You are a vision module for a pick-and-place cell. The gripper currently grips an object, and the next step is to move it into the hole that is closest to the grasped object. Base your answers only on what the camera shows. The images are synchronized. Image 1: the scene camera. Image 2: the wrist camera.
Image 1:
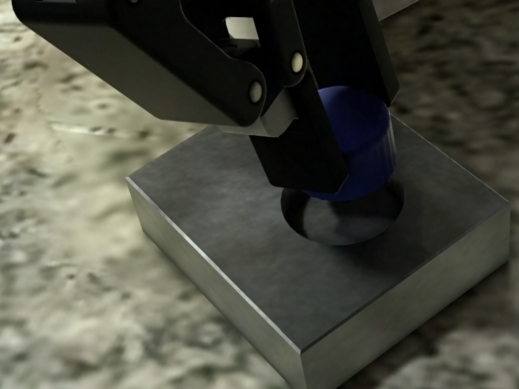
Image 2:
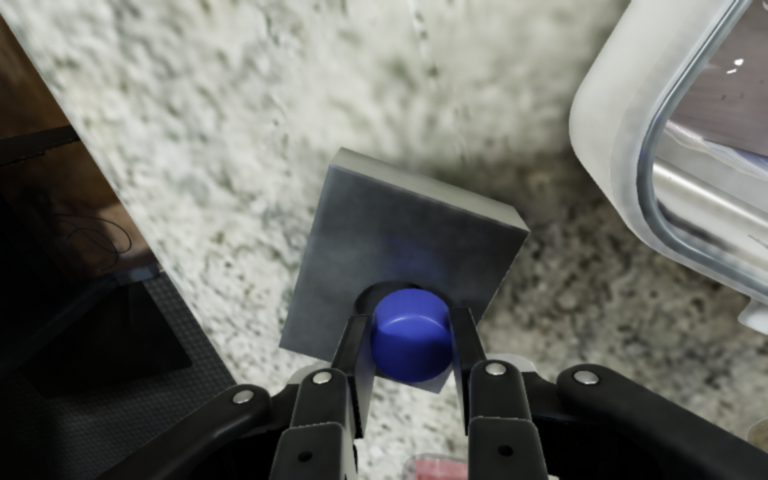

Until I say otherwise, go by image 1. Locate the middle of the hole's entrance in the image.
[342, 197]
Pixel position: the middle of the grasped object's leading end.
[342, 161]
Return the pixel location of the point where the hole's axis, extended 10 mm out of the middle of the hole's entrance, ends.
[339, 173]
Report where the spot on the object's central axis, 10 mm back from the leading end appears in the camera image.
[338, 136]
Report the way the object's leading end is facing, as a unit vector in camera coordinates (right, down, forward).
[0.18, 0.67, 0.72]
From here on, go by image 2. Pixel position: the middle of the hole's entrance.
[395, 317]
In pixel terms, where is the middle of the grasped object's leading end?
[411, 323]
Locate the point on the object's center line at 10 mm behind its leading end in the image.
[412, 339]
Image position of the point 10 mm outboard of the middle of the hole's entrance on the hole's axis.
[394, 333]
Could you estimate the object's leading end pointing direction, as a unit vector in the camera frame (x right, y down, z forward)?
[0.06, -0.40, 0.92]
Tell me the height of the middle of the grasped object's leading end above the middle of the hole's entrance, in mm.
7.3
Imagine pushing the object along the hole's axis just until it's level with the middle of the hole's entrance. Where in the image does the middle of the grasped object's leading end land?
[411, 311]
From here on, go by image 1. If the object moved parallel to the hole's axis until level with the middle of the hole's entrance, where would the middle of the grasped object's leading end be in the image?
[344, 178]
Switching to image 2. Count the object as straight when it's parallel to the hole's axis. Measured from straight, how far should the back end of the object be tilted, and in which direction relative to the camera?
2°, away from the camera
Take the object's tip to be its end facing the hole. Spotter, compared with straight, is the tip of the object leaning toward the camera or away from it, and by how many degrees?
Away from the camera, 2°
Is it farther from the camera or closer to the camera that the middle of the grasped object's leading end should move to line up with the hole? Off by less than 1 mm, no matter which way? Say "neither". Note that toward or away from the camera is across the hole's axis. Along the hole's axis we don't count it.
farther
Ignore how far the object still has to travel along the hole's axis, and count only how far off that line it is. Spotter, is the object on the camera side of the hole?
Yes
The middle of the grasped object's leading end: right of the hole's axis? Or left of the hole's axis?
right
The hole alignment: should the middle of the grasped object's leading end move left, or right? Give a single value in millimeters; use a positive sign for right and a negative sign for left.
-6.6
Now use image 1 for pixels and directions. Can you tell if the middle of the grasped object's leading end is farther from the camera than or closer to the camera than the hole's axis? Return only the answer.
farther
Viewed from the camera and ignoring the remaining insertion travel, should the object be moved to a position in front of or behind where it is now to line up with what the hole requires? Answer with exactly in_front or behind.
in_front
